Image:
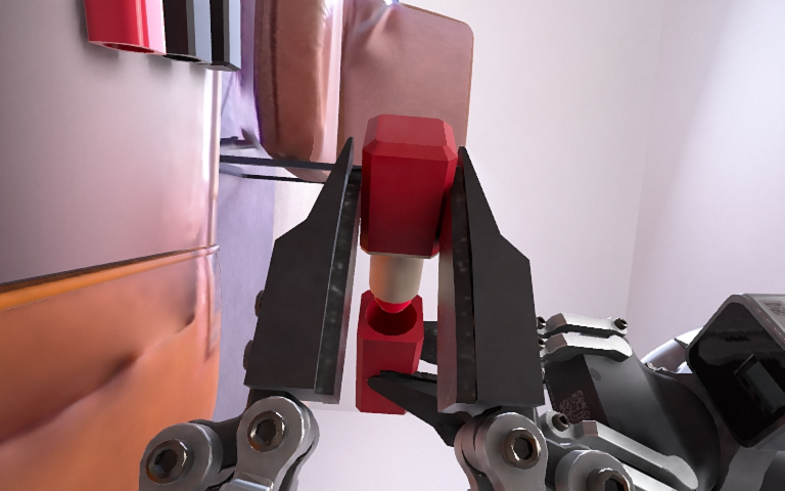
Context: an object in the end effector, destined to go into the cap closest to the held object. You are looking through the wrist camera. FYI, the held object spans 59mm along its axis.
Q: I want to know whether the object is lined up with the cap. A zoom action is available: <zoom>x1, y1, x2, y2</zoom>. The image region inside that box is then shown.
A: <zoom>300, 170, 490, 360</zoom>
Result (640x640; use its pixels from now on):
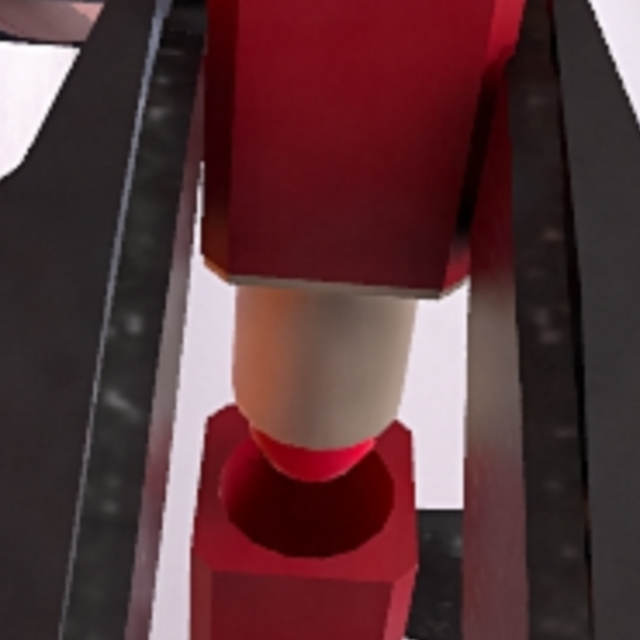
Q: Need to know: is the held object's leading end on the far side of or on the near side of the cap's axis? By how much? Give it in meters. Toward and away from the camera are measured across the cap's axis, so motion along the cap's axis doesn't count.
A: Far side, 0.0019 m
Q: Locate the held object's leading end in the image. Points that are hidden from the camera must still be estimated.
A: [309, 456]
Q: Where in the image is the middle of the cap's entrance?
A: [307, 487]
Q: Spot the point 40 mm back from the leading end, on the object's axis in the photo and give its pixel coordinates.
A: [348, 103]
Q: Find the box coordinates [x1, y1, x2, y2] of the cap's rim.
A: [219, 422, 393, 559]
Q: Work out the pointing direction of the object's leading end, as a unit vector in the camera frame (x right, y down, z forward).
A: [-0.07, 0.77, 0.63]
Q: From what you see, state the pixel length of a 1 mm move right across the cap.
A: 10.5
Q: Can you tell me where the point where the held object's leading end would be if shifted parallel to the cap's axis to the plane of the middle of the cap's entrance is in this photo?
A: [308, 472]
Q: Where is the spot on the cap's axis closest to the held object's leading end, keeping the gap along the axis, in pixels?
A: [308, 471]
